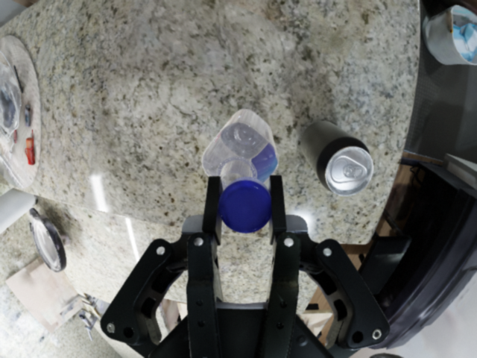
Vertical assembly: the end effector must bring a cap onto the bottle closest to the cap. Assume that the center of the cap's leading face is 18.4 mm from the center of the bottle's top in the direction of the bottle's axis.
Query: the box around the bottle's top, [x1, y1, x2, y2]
[216, 170, 251, 201]

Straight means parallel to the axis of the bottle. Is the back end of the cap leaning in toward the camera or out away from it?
toward

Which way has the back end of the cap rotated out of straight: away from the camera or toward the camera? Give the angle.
Toward the camera, 19°

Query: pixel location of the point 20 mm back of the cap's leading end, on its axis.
(245, 207)

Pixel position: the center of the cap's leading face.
(246, 200)

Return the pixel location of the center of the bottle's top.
(234, 186)

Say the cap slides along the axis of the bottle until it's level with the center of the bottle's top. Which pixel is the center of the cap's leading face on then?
(247, 187)

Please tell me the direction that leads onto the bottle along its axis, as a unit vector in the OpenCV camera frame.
[0.08, -0.42, 0.90]

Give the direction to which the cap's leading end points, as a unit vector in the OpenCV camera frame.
[0.07, -0.09, 0.99]

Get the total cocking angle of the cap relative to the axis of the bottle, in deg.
19°

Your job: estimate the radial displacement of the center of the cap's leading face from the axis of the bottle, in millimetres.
10 mm
